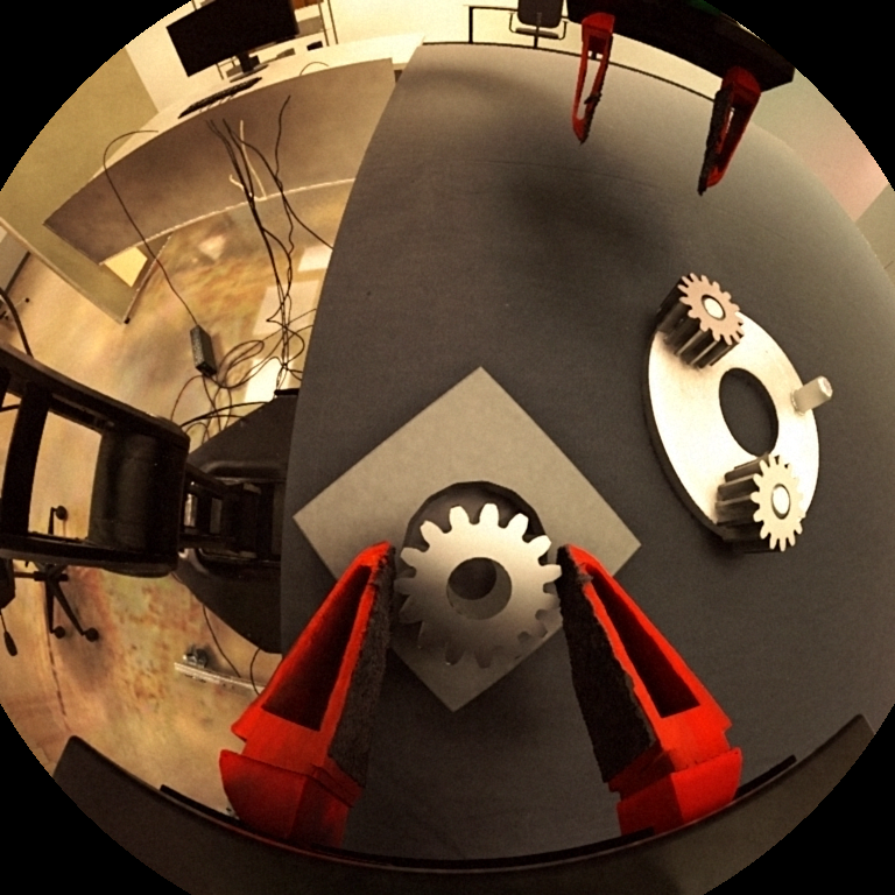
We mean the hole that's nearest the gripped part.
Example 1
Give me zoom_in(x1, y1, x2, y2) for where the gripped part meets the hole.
zoom_in(280, 400, 640, 760)
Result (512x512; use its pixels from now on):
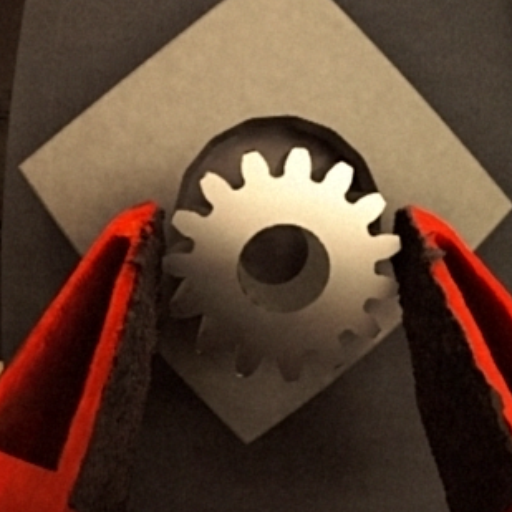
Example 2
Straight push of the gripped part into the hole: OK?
No. Move the gripped part 7.2 mm up in the image. Then slide it straight in.
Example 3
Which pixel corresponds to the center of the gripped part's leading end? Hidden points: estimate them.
[273, 250]
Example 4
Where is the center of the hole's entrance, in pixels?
[279, 218]
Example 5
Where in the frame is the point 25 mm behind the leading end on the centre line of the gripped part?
[284, 268]
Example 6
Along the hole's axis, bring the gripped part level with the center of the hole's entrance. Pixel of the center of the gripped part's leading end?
[273, 250]
